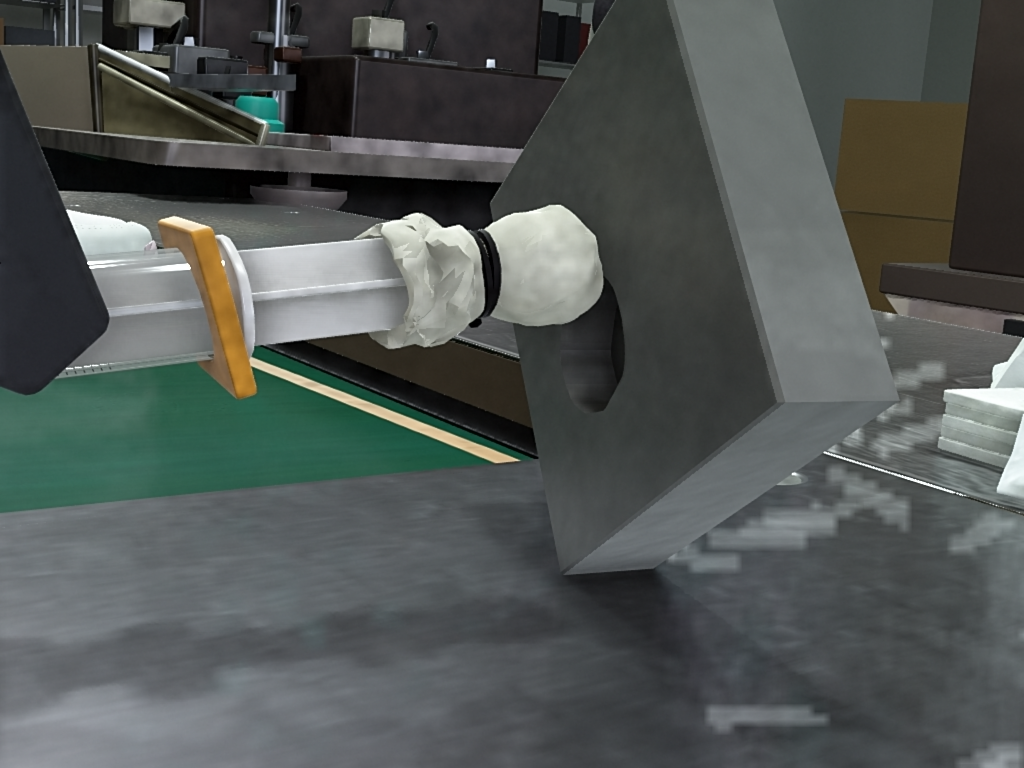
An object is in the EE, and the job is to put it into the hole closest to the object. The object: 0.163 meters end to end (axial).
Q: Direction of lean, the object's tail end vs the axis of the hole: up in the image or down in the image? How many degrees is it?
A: 7 degrees down
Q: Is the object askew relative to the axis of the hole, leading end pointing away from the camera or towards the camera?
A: away
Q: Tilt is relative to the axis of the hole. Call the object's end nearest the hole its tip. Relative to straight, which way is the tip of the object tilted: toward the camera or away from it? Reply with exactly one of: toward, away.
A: away
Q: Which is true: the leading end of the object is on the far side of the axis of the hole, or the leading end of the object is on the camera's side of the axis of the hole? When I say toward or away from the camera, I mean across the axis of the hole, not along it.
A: camera's side
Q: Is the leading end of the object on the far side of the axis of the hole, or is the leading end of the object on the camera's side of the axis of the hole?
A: camera's side
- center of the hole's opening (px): (590, 344)
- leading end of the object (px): (591, 263)
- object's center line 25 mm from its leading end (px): (449, 278)
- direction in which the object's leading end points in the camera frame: [0.90, -0.13, 0.41]
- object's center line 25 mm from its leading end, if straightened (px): (446, 258)
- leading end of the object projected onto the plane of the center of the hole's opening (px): (620, 264)
